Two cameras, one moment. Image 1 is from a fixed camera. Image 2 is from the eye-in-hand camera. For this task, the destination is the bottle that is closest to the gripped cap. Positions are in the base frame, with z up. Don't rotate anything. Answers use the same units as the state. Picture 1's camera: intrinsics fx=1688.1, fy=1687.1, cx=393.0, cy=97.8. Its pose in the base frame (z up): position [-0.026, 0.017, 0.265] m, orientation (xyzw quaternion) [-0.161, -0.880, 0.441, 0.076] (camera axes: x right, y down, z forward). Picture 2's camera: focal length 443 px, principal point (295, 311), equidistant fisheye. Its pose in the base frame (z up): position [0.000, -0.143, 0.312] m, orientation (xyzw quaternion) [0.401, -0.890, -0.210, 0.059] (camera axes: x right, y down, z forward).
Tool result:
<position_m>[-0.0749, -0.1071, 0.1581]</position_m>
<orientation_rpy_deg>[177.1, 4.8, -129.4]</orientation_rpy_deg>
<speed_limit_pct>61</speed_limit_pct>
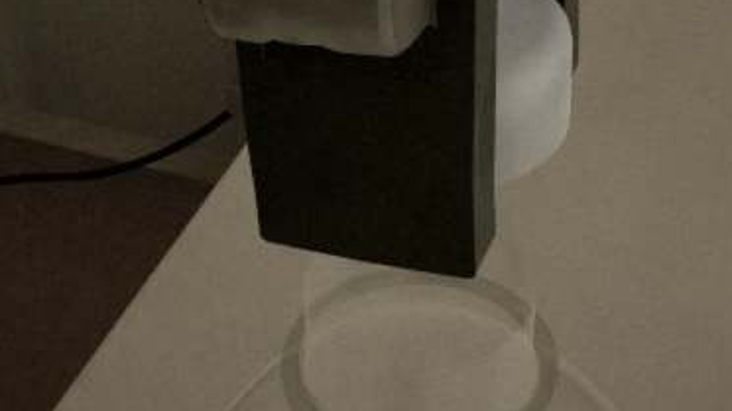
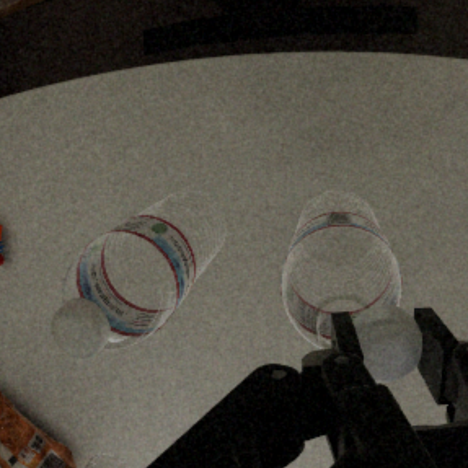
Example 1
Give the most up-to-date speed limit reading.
61%

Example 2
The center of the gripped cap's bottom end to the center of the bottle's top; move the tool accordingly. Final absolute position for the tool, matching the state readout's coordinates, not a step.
[-0.0689, -0.0936, 0.1487]
